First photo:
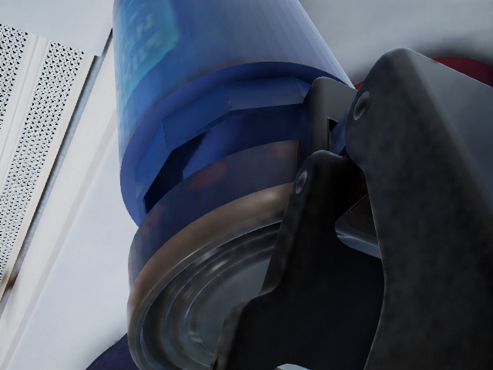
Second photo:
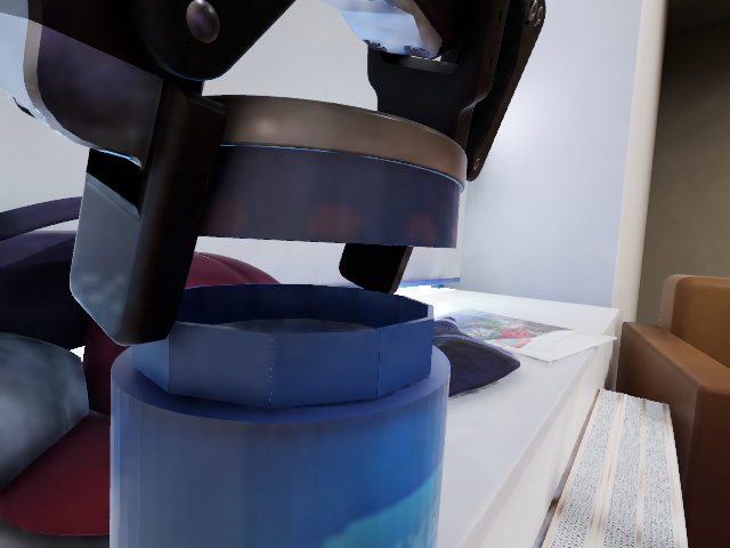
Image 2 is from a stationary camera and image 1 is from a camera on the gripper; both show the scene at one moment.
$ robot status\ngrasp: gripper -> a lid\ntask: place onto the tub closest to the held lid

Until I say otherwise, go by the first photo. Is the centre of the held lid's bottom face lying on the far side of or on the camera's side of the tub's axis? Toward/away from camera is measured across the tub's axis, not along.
Far side
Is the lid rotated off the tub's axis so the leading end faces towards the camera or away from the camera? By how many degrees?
0°
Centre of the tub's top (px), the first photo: (261, 207)
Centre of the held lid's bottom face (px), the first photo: (276, 254)
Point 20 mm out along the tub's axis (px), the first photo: (281, 266)
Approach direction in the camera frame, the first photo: [-0.21, -0.68, 0.71]
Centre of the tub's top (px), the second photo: (299, 298)
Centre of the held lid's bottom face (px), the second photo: (303, 241)
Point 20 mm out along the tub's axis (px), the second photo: (302, 214)
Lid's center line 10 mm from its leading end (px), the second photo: (304, 200)
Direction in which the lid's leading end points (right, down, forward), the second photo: [-0.05, 1.00, 0.08]
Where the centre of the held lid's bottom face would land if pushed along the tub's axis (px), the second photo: (301, 296)
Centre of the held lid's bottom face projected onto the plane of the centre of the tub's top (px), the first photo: (263, 215)
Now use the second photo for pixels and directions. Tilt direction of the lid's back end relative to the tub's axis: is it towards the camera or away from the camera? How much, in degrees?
0°
